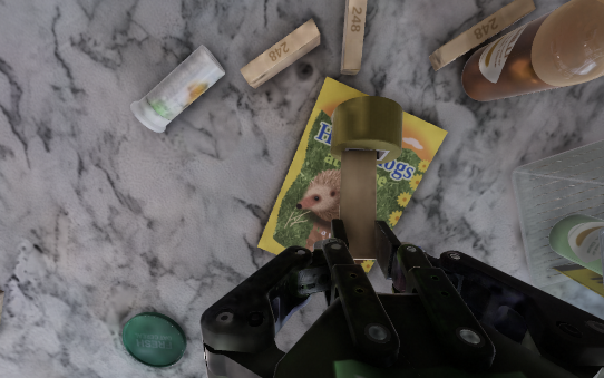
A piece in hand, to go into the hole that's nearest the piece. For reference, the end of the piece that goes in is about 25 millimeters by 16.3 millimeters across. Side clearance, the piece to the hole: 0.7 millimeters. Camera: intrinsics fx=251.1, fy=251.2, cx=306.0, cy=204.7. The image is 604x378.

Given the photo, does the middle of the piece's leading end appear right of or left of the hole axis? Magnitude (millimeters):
5.0 mm left
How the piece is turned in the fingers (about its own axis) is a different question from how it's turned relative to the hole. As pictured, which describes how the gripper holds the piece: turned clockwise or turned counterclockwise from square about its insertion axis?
It's held turned counterclockwise from square.
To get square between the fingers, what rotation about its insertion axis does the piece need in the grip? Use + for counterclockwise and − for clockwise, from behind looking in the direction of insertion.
-7°
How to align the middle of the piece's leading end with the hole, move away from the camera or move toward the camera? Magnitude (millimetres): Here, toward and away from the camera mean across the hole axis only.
Can't tell exactly from this view: probably between 5.0 mm toward and 6.0 mm away. I'd look again from closer, or from another side.
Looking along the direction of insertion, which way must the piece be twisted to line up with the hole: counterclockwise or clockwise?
clockwise
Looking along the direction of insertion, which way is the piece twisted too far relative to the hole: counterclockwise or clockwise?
counterclockwise
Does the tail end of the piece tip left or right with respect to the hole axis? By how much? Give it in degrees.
4° right
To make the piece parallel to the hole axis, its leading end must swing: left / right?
Right
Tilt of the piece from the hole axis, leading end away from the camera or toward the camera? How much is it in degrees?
4° away
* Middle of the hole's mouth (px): (364, 154)
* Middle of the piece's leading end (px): (357, 154)
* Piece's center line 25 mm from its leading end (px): (358, 186)
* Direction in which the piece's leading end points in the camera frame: [0.04, -0.97, 0.23]
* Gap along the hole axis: 1.3 mm
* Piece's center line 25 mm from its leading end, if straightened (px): (356, 187)
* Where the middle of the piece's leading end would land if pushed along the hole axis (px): (358, 152)
